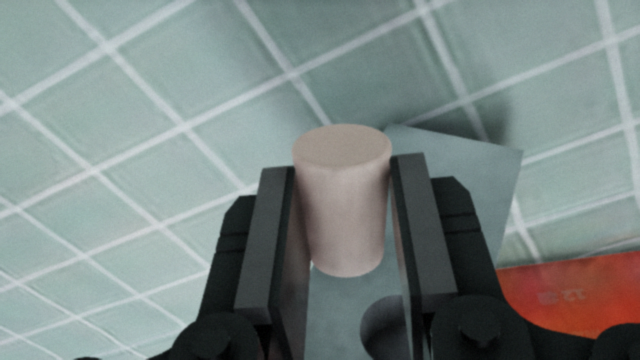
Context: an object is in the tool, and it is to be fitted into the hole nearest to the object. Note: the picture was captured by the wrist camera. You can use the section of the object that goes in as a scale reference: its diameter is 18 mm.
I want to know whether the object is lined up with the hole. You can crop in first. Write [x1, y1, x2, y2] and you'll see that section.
[140, 0, 500, 360]
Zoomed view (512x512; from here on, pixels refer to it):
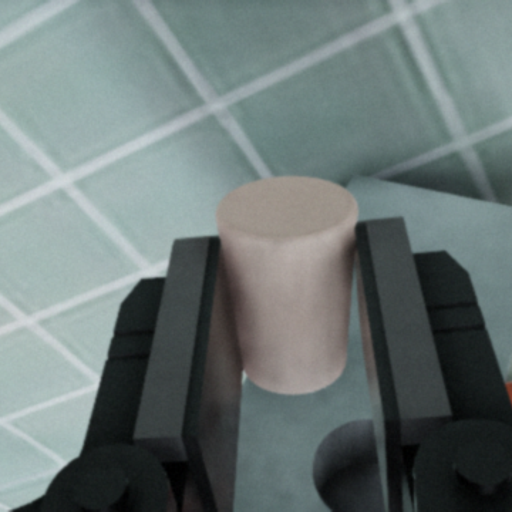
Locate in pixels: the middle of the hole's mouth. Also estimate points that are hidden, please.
[372, 470]
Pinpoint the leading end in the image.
[293, 361]
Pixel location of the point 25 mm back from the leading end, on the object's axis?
[286, 217]
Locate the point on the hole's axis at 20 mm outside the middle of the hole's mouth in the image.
[375, 407]
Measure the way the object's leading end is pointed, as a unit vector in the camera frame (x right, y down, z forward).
[0.06, 0.86, 0.51]
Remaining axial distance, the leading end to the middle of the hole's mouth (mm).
31.5 mm
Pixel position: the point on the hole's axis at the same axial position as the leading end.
[378, 365]
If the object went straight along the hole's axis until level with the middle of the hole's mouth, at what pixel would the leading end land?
[301, 466]
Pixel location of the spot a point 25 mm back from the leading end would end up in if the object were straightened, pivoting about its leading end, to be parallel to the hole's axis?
[285, 245]
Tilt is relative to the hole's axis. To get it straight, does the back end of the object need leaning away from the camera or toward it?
Toward the camera
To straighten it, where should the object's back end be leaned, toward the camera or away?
It should be leaned toward the camera.
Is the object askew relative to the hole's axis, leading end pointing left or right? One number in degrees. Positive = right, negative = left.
0.3
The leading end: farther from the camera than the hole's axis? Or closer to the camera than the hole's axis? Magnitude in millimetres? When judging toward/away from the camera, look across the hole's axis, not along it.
farther, 0.5 mm
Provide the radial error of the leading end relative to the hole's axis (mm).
12.7 mm
